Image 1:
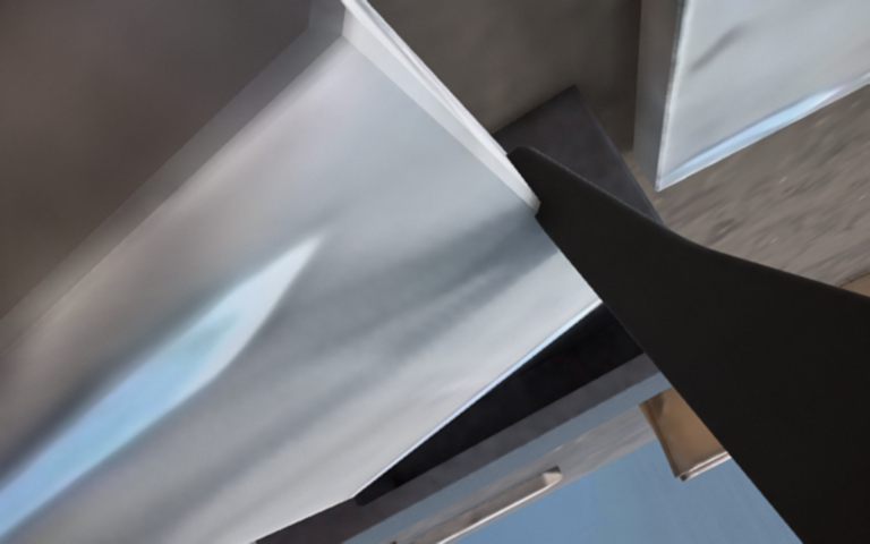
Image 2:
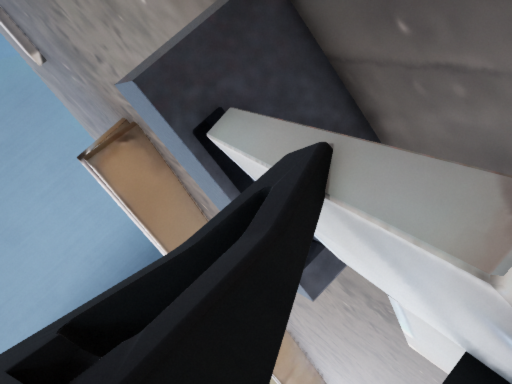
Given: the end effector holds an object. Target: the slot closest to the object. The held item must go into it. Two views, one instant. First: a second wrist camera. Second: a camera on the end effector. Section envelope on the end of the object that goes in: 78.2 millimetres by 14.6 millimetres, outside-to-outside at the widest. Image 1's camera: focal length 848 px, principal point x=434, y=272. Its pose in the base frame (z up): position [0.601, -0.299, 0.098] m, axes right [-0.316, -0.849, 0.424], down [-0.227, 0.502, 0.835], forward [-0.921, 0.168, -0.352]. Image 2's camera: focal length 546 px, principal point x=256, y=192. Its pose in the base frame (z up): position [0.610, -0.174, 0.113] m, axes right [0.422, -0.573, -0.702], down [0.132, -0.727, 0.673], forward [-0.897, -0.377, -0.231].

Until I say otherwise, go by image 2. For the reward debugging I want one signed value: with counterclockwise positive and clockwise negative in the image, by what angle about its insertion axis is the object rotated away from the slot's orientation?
8°

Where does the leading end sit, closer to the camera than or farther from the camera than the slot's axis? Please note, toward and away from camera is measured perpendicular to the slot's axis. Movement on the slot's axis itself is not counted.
farther

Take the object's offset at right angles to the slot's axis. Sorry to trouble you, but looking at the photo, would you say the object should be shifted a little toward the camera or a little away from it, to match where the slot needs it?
toward

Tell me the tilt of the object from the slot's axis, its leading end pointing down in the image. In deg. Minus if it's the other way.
-6

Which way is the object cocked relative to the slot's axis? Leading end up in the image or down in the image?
up

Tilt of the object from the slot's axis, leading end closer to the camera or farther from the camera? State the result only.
farther

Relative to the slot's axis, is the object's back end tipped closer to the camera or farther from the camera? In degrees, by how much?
7° closer
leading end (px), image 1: x=462, y=370
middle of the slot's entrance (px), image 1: x=487, y=400
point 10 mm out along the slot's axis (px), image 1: x=475, y=396
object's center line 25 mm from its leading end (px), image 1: x=429, y=374
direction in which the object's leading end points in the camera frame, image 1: [0.29, 0.08, 0.95]
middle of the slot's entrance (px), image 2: x=264, y=192
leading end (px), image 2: x=287, y=186
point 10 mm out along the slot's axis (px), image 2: x=275, y=196
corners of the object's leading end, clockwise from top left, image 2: x=230, y=105, x=360, y=231, x=337, y=257, x=204, y=134
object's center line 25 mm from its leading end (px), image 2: x=311, y=199
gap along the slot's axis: 11.2 mm
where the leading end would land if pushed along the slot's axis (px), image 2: x=274, y=183
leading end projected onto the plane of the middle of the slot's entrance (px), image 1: x=476, y=376

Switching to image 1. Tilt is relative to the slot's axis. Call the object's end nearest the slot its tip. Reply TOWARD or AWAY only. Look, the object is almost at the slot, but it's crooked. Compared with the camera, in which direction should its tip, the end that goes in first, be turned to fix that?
TOWARD
